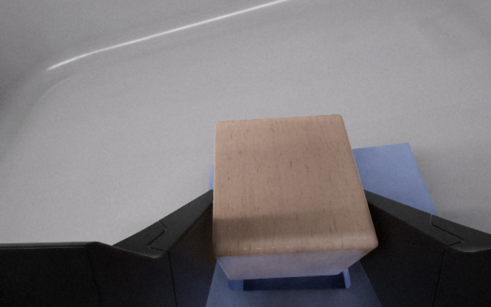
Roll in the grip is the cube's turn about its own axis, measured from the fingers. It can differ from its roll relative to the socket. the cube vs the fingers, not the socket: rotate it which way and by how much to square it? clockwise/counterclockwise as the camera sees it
clockwise, 1.9°
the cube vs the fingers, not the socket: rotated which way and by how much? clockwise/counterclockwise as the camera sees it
counterclockwise, 1.9°
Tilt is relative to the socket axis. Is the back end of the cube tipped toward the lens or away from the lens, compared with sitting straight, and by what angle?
Toward the lens, 7.1°
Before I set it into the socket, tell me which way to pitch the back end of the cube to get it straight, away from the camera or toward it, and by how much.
Away from the camera by 7.1°
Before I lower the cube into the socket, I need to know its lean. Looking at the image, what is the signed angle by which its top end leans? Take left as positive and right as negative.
-9.3°
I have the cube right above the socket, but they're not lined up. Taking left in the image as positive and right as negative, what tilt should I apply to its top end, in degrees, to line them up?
9.3°
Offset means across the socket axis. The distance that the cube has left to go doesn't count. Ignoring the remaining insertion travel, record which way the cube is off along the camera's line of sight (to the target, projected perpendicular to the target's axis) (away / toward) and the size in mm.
Away, 1.1 mm
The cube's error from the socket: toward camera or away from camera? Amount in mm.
Away from camera, 1.1 mm.
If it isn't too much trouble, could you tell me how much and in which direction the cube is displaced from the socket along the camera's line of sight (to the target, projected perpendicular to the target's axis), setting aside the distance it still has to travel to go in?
1.1 mm away from the camera
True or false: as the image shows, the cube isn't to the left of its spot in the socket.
False
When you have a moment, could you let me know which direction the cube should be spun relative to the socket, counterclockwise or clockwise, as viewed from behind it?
Clockwise
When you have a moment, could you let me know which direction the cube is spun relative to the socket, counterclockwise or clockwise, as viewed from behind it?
Counterclockwise
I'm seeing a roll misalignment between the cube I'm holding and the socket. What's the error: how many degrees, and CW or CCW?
3.0° CCW
